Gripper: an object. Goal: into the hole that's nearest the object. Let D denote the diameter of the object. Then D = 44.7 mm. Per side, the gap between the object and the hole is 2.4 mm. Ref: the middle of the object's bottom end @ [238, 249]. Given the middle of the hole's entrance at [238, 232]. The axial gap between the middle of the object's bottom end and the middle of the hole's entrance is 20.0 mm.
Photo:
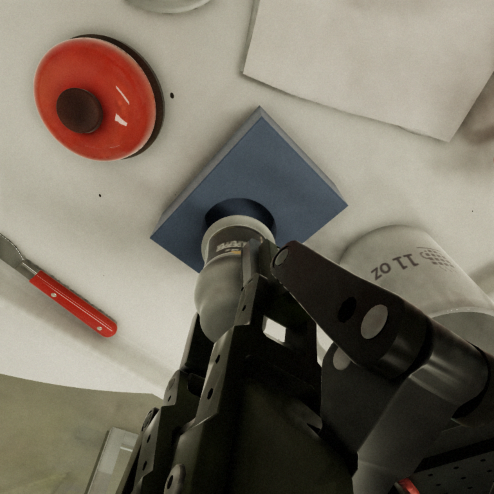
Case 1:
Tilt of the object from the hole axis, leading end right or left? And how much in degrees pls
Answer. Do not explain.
Right, 0.7°
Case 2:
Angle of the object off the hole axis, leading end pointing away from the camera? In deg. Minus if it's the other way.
5.0
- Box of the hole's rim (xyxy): [201, 197, 276, 263]
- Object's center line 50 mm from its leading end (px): [235, 297]
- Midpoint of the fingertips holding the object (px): [236, 284]
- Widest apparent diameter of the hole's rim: 75 px
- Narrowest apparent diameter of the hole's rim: 66 px
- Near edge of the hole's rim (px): [240, 197]
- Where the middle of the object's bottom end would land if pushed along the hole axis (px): [239, 233]
